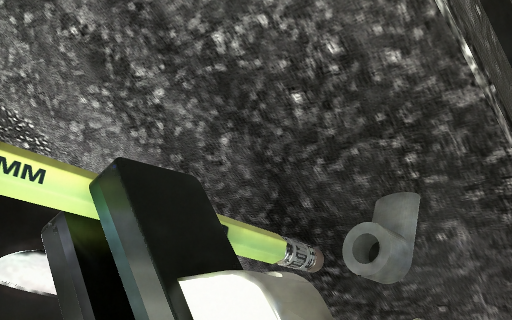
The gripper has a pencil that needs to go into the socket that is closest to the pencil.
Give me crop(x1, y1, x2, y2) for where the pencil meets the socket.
crop(220, 100, 440, 320)
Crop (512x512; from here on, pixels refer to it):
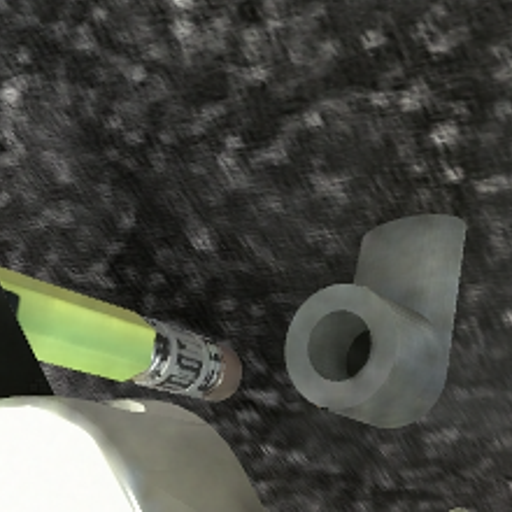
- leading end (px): [219, 373]
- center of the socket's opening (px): [339, 345]
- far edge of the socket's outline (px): [310, 335]
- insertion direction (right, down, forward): [0.65, 0.33, 0.68]
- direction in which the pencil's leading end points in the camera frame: [0.60, 0.30, 0.74]
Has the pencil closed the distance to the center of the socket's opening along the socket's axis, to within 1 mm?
no
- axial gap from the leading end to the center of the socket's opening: 23.9 mm
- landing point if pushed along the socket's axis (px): [322, 408]
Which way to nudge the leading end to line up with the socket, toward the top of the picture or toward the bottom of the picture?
up
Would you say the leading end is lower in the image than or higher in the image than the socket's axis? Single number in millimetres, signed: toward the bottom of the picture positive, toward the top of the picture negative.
8.6
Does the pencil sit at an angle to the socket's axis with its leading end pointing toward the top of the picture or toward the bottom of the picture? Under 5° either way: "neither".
neither
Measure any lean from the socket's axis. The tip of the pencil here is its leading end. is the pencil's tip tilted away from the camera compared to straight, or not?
yes
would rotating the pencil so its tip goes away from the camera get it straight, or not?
no
